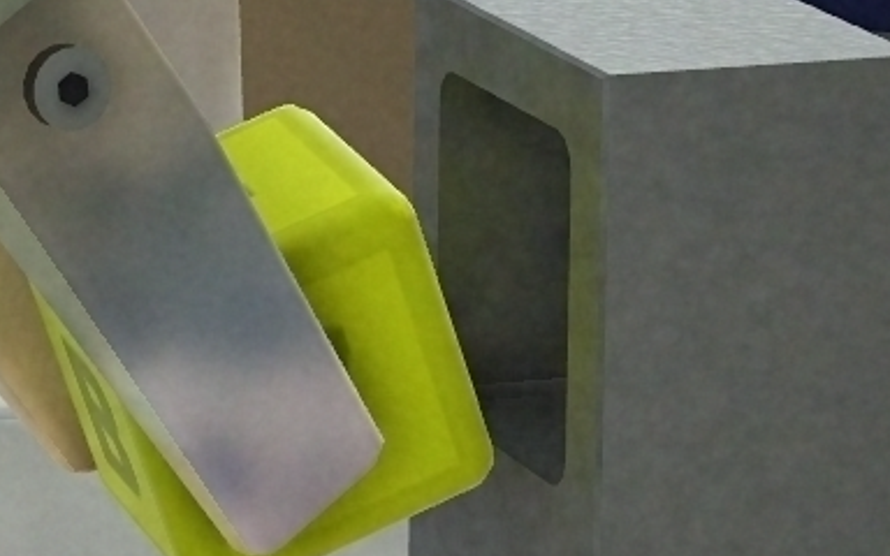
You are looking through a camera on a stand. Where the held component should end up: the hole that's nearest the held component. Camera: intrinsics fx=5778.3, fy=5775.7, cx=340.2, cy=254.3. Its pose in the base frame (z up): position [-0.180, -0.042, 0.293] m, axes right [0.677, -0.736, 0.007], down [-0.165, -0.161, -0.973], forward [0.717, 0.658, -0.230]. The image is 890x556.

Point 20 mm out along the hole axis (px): (318, 289)
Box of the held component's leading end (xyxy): [303, 93, 508, 474]

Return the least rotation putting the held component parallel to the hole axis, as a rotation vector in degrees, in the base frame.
[10, 18, 2]
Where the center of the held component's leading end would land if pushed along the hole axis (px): (501, 274)

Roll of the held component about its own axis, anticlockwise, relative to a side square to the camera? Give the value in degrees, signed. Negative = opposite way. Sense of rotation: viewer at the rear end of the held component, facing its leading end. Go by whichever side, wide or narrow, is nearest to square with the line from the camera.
-27
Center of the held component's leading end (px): (404, 281)
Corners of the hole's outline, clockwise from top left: (440, 64), (571, 137), (565, 495), (435, 404)
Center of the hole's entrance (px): (501, 275)
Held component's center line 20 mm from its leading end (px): (229, 361)

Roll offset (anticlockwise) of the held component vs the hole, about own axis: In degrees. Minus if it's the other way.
-6

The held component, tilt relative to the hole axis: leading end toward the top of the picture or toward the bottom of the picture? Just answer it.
Up

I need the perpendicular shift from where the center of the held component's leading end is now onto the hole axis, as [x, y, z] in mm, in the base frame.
[0.0, 0.0, -0.1]
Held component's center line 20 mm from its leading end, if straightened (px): (219, 296)

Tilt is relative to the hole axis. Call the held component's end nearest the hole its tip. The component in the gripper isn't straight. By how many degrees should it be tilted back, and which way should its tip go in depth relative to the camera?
7°, tip away from the camera

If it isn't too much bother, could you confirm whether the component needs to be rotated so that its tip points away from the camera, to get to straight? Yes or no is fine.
Yes
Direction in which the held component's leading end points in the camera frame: [0.89, -0.40, 0.20]

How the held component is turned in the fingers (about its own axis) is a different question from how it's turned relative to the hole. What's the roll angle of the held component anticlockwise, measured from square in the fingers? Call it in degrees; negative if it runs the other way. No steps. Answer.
-6
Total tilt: 21°
